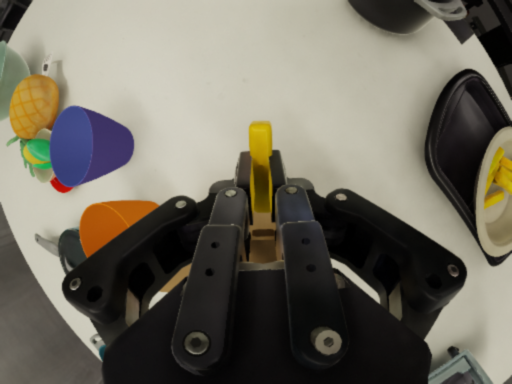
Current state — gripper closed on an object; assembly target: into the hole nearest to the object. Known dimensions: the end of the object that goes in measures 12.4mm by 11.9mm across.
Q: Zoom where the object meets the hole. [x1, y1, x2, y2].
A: [190, 140, 330, 280]
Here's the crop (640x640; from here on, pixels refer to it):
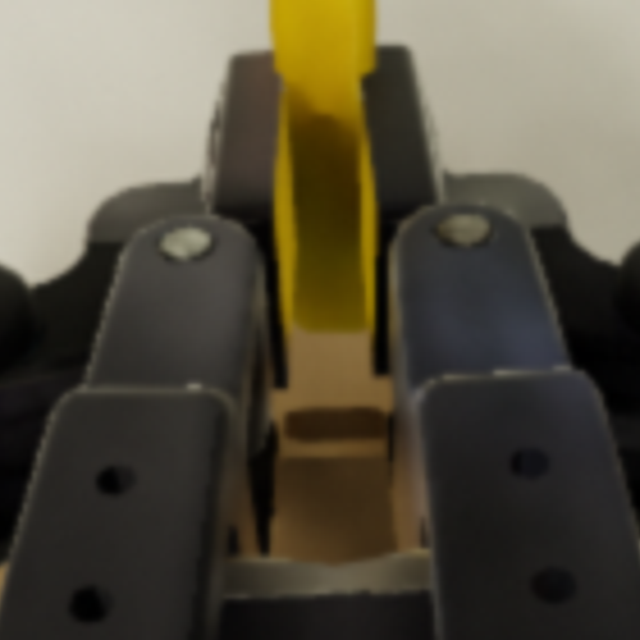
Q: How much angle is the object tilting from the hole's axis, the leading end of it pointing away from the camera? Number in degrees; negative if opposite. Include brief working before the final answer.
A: If it were straight, the object would be seen about 77° from end-on
It's seen about 55° from end-on
Its tail end leans 77 - 55 = 22° nearer to the camera, so its leading end points further from the camera
=> 22
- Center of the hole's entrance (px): (336, 423)
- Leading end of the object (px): (335, 315)
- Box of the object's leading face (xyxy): [291, 292, 377, 340]
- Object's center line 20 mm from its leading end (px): (330, 183)
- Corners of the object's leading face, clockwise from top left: (298, 292), (377, 293), (375, 340), (291, 339)
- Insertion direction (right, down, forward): [0.02, 0.99, 0.16]
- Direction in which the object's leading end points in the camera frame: [0.05, 0.86, 0.51]
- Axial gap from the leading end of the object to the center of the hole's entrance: 15.2 mm
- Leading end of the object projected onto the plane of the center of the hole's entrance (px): (337, 423)
